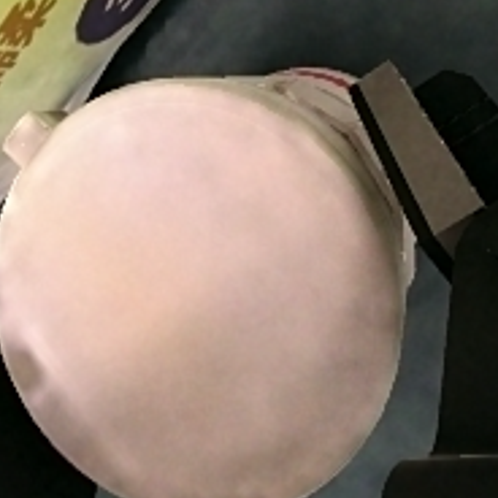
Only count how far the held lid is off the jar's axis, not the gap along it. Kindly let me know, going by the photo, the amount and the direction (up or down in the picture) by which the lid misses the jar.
Up, 1.7 mm
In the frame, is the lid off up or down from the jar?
up
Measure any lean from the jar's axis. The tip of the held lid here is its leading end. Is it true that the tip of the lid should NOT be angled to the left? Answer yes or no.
yes
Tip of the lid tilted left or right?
Left
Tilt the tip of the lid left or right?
Right
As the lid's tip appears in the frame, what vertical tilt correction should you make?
Tip tilted up
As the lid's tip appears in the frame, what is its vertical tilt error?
Tip tilted down
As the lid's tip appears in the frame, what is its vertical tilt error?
Tip tilted down
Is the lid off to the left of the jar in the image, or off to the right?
It's off to the right.
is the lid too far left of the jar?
no
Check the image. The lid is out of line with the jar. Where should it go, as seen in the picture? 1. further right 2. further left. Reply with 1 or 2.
2
